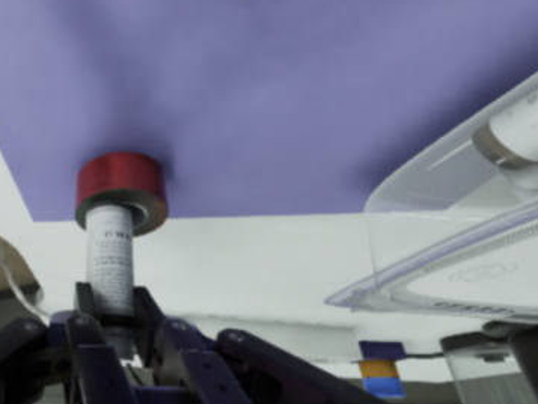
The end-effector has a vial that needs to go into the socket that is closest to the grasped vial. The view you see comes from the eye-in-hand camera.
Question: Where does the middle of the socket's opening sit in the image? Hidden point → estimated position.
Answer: [120, 217]
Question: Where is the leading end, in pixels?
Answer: [108, 210]
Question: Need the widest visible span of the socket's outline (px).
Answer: 49
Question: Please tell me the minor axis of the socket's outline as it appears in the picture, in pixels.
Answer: 25
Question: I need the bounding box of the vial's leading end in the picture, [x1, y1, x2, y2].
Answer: [86, 199, 130, 221]
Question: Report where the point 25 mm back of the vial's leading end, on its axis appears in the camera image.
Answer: [109, 253]
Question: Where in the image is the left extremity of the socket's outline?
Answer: [96, 217]
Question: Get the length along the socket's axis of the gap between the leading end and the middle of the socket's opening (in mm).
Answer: 1.8
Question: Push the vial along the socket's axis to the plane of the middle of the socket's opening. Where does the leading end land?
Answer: [108, 208]
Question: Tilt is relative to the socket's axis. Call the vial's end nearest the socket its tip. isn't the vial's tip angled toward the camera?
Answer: yes
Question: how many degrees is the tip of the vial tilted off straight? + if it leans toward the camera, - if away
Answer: +3°
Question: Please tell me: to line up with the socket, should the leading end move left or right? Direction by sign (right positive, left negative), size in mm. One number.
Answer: 6.6
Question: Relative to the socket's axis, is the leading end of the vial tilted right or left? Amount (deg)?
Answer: 1 deg left
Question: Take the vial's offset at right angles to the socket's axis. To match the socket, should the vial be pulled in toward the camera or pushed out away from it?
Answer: Pushed out
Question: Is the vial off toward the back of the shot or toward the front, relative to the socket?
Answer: Toward the front
